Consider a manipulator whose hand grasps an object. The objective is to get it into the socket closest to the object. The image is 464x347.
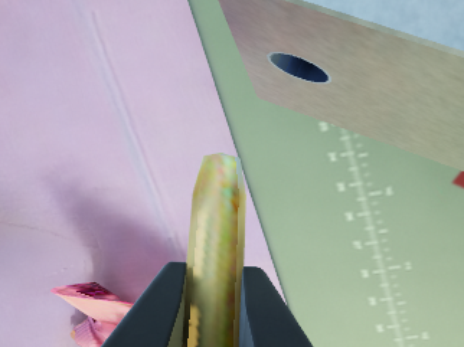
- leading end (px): [221, 152]
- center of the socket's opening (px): [299, 68]
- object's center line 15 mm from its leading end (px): [216, 246]
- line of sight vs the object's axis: 82°
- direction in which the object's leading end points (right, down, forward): [0.06, -0.99, 0.16]
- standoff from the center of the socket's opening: 17.9 mm
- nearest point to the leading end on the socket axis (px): [258, 167]
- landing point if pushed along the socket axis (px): [263, 53]
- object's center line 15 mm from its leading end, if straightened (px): [185, 239]
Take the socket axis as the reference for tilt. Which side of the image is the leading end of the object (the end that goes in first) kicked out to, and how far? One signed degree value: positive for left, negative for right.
19°
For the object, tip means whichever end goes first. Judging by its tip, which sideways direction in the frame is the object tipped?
Left
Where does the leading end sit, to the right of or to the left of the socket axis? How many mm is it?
6.3 mm left
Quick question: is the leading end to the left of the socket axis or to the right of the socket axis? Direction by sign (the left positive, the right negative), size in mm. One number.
6.3
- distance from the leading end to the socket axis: 6.3 mm
